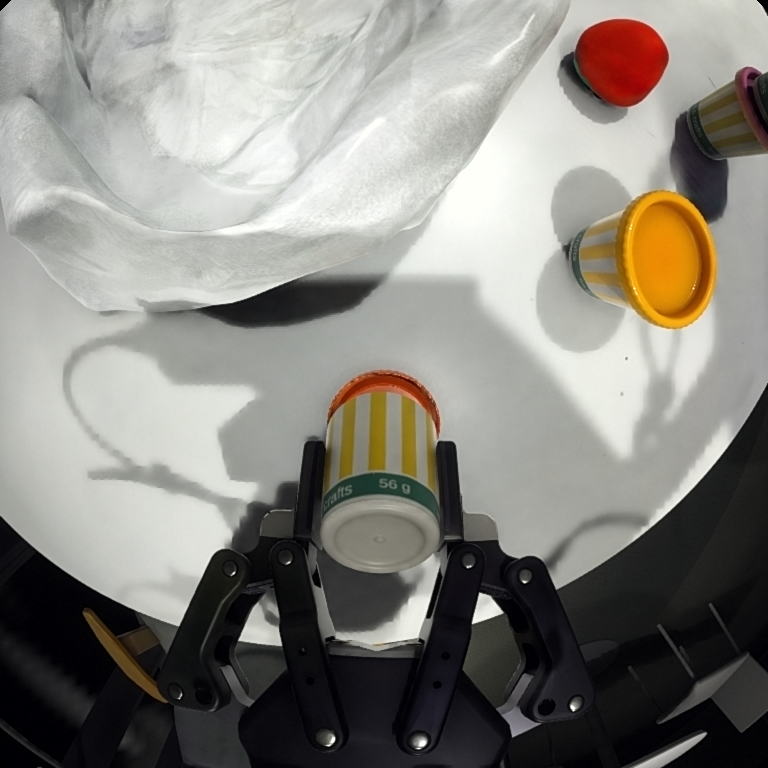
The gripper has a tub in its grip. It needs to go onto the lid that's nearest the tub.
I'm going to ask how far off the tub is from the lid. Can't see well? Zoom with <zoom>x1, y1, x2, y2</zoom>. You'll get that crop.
<zoom>230, 350, 530, 650</zoom>
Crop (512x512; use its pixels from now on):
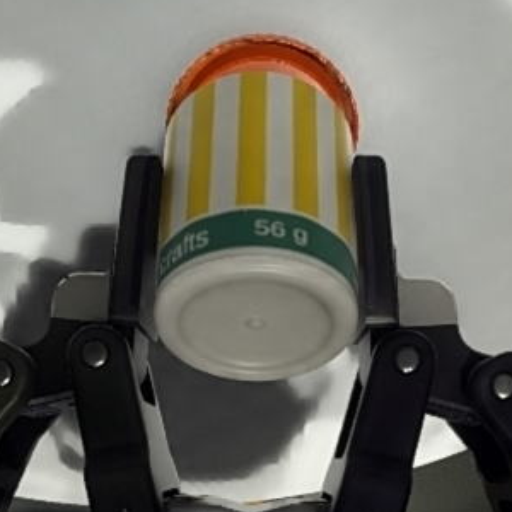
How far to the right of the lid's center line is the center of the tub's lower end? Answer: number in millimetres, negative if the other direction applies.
-0.8
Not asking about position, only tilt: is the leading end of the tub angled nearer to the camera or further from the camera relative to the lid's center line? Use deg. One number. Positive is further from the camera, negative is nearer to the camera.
-13
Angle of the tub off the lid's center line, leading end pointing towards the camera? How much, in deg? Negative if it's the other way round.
13
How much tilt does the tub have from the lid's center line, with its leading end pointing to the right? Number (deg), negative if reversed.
0
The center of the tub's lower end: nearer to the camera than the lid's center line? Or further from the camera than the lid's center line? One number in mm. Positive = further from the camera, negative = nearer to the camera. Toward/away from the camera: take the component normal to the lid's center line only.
0.2
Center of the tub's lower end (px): [258, 152]
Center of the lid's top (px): [262, 133]
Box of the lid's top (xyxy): [182, 56, 342, 204]
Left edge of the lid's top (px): [182, 131]
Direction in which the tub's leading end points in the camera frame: [0.01, -0.48, 0.87]
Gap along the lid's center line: 11.4 mm
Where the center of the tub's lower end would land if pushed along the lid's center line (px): [259, 134]
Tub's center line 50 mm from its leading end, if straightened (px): [255, 267]
